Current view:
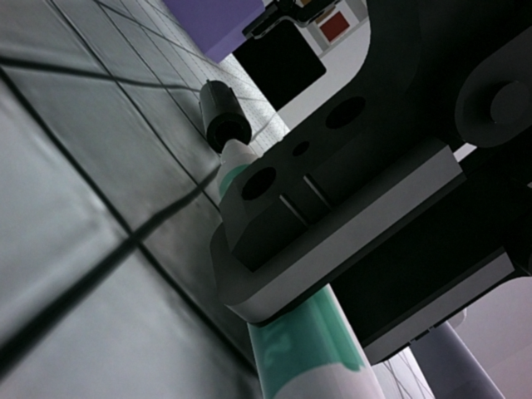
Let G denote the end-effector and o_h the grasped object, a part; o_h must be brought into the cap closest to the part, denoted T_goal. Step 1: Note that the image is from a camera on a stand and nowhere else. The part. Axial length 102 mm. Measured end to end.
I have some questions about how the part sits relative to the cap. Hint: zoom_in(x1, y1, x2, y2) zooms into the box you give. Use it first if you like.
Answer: zoom_in(190, 100, 300, 210)
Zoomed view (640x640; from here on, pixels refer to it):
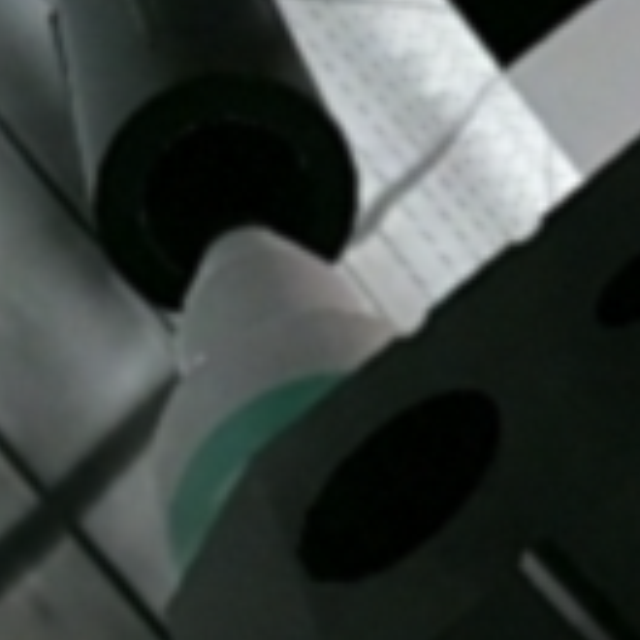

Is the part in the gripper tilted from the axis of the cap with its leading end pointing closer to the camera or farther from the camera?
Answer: Farther

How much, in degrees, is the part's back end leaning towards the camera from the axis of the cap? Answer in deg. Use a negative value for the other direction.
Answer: 3

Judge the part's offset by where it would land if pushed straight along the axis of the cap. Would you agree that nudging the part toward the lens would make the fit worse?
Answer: Yes

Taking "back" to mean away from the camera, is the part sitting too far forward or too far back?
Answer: too far forward
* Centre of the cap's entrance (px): [229, 203]
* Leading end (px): [239, 247]
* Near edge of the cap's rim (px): [201, 126]
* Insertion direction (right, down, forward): [-0.22, -0.53, 0.82]
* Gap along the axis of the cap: 8 mm
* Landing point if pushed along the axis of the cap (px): [220, 194]
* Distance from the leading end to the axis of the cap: 1 mm
